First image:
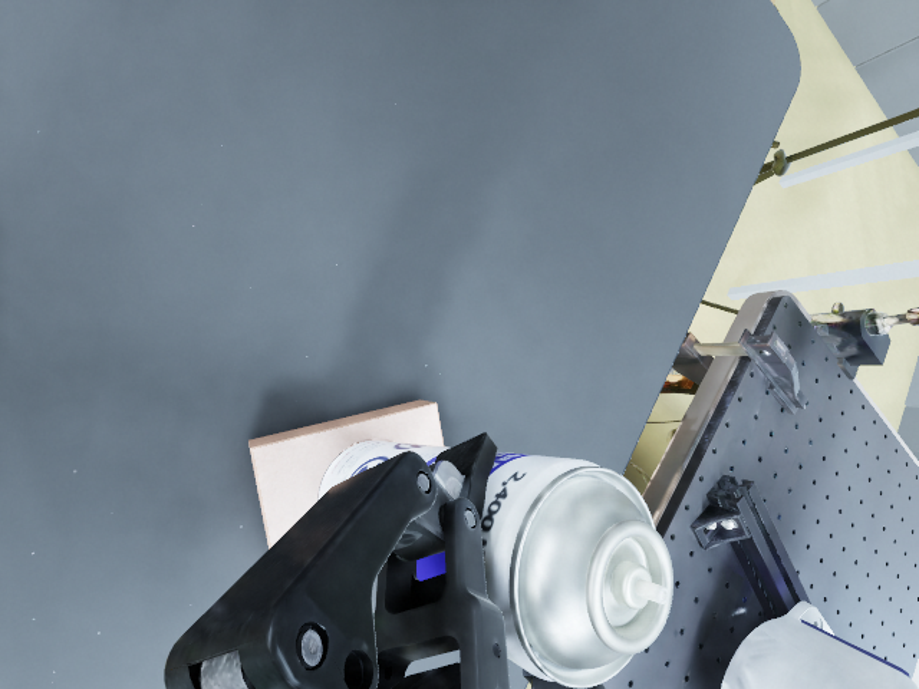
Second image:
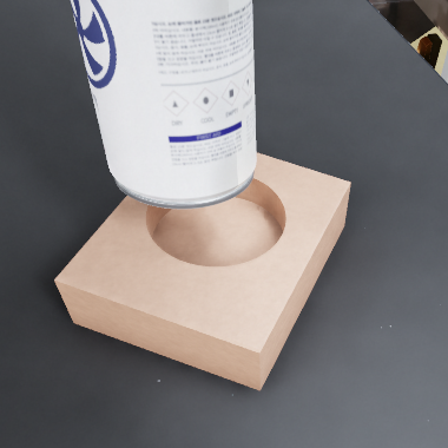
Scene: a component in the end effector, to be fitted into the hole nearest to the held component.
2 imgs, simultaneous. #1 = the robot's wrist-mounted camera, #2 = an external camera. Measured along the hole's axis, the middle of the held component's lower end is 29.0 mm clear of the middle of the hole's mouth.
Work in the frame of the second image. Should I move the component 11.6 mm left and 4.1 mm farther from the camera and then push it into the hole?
Not yet. That move goes the wrong way. Swing the component's back end 9° closer to the camera, pivoting on its leading end. Shift the component 11.6 mm right and 4.1 mm farther from the camera. Then push it straight in.
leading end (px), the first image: [368, 494]
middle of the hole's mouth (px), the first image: [373, 490]
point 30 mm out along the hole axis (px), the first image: [387, 503]
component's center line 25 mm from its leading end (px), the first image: [386, 500]
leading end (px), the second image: [185, 171]
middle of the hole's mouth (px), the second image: [217, 215]
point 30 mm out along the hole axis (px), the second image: [212, 162]
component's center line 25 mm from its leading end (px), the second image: [178, 112]
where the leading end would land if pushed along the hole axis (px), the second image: [192, 223]
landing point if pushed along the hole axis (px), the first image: [356, 483]
